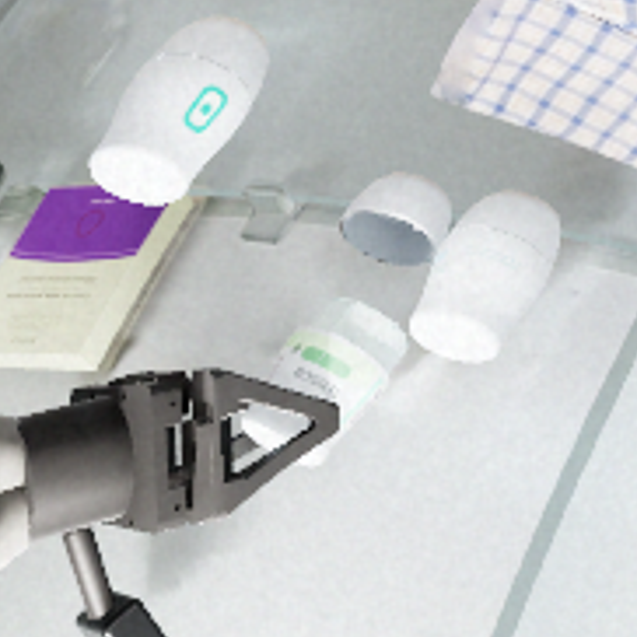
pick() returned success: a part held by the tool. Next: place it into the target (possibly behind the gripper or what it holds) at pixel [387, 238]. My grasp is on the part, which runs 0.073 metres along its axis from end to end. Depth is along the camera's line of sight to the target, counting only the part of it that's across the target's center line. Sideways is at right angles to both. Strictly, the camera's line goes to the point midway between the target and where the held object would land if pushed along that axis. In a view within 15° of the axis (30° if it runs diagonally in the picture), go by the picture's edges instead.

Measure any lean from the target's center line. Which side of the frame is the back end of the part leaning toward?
Left

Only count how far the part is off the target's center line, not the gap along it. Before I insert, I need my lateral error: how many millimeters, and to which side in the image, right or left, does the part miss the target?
12.9 mm, right

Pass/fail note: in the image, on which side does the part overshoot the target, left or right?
Right

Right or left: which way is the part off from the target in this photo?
It's off to the right.
